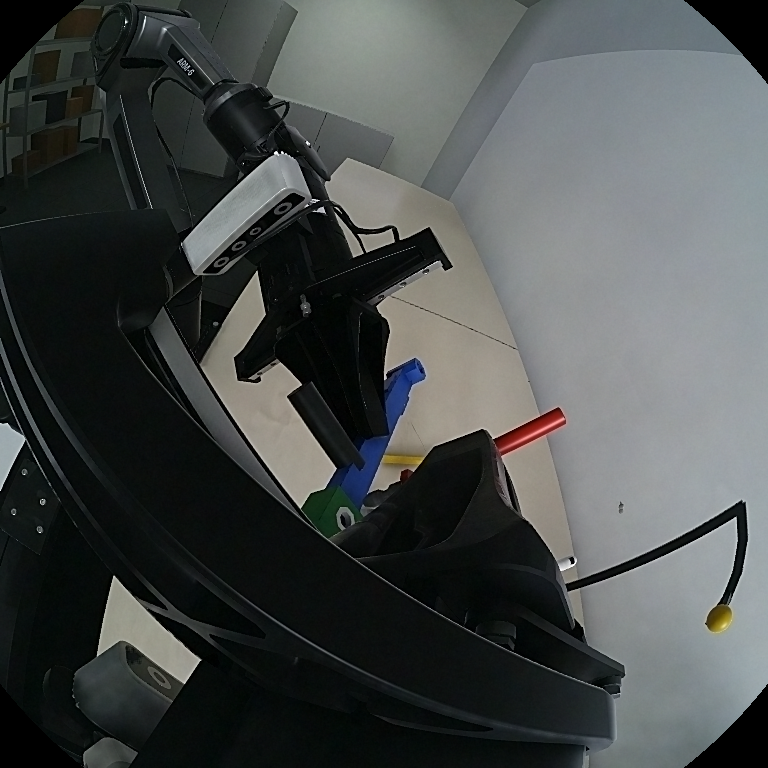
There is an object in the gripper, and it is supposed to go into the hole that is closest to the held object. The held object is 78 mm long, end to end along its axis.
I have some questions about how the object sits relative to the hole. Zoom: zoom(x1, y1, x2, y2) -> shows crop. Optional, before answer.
zoom(300, 450, 400, 550)
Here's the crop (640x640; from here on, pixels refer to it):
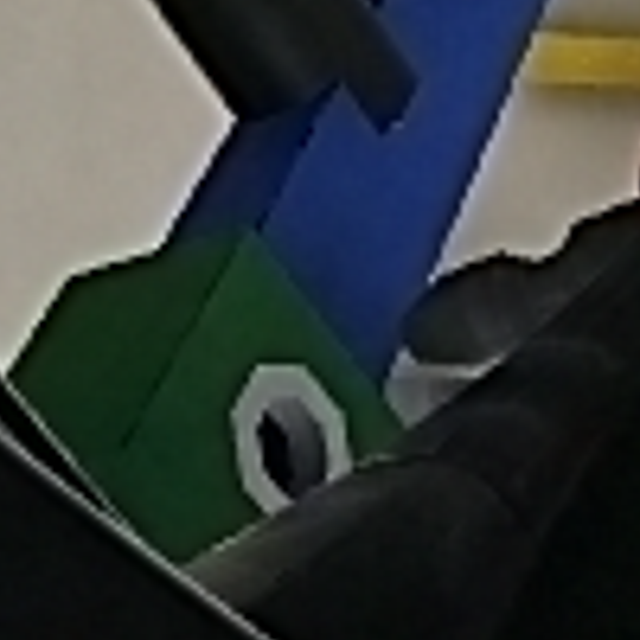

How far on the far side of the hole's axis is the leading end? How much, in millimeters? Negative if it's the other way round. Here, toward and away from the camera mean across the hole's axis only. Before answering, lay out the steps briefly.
Leading end at [410, 339], hole at [293, 449]
Gap along the axis ≈ 12.2 mm
Pushed straight in, it lands at [254, 377]
Its miss has a component of 19.8 px to the near side
Scale that way ≈ 9.93 px/mm
Offset = 19.8 / 9.93 = 2.0 mm
Answer: -2.0

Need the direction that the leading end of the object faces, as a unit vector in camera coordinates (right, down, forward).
[-0.86, 0.44, 0.26]
